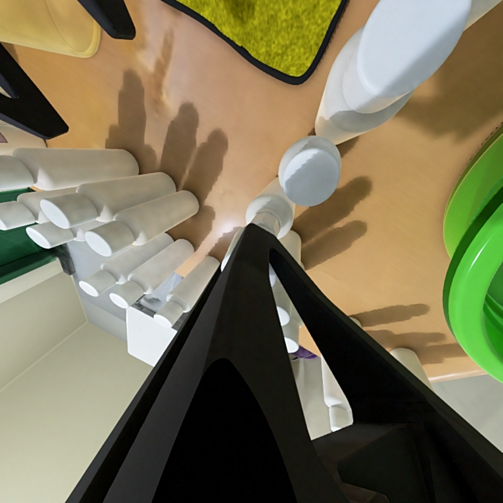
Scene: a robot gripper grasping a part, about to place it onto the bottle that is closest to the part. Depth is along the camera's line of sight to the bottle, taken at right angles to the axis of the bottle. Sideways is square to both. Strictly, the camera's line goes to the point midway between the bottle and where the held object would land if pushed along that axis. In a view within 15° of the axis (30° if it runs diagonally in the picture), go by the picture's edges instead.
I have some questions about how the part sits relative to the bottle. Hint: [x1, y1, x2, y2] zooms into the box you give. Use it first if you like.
[210, 190, 310, 290]
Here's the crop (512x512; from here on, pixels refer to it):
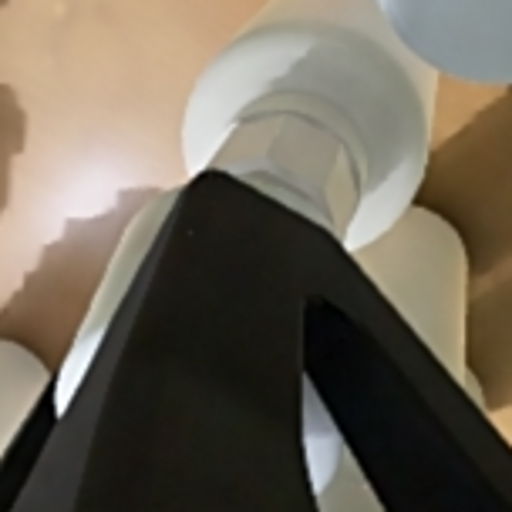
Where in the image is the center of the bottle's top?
(257, 235)
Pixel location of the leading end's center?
(234, 283)
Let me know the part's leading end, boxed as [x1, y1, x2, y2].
[117, 175, 355, 374]
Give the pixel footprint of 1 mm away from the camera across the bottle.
7.4
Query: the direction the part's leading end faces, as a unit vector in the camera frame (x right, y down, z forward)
[0.16, -0.59, 0.79]
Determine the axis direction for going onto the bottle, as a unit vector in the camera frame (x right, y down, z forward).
[0.26, -0.52, 0.81]
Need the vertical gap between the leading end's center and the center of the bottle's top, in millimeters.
12 mm
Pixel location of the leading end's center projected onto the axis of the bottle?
(231, 287)
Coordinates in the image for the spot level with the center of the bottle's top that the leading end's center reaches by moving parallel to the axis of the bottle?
(259, 231)
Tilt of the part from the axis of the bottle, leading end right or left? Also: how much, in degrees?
left, 7.1°
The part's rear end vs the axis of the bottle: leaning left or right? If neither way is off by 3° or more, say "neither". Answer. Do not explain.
right
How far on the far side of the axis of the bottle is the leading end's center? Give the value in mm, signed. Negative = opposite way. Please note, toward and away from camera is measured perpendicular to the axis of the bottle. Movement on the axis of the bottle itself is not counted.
-1
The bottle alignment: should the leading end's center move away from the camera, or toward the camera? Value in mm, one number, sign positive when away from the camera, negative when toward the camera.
+1
